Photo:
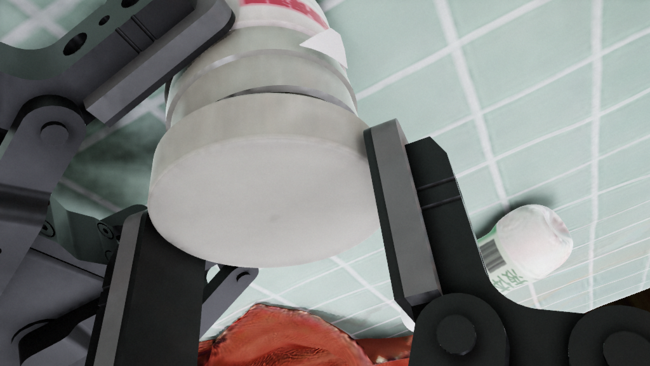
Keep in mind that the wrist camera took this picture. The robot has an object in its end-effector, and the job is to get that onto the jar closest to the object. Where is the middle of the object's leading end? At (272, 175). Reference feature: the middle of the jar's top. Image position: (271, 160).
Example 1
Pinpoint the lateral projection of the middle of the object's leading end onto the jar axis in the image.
(274, 173)
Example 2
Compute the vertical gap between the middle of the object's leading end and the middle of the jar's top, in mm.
4
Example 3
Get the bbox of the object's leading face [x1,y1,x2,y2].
[153, 91, 384, 231]
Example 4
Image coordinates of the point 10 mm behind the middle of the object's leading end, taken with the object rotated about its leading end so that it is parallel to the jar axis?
(279, 209)
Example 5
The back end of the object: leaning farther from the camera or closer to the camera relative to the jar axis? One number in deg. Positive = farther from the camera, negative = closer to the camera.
2
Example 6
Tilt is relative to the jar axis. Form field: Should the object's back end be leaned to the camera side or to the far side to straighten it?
The back end should be leaned 2° to the camera side.
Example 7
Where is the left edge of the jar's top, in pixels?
(174, 178)
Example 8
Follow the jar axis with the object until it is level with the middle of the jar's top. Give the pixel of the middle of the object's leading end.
(269, 162)
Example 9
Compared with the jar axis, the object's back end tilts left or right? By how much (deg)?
7 deg left
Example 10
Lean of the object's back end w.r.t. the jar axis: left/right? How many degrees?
7 deg left
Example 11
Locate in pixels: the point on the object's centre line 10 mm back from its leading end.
(273, 211)
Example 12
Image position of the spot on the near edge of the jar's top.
(257, 86)
